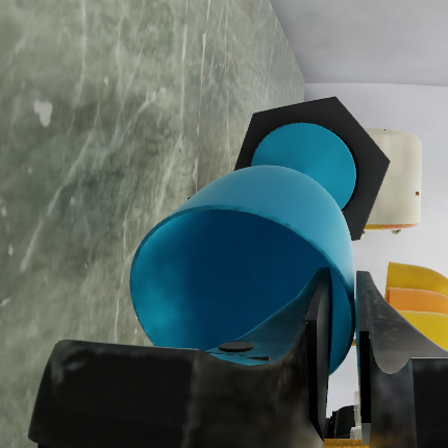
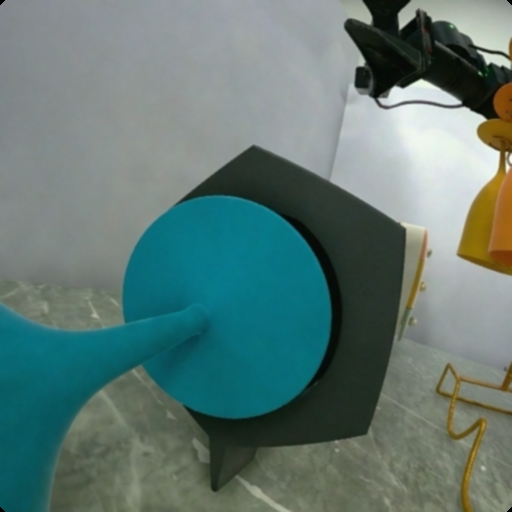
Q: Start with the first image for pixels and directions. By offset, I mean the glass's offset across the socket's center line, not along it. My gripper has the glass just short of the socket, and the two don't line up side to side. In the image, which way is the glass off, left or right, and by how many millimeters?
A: Left, 1.1 mm

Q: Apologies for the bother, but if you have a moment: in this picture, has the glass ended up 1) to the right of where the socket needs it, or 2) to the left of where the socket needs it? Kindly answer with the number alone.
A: 2

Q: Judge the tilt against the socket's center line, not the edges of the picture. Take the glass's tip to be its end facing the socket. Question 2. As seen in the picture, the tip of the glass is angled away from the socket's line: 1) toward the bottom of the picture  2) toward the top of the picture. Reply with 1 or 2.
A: 2

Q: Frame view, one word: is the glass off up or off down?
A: up

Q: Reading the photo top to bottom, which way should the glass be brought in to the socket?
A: Toward the bottom
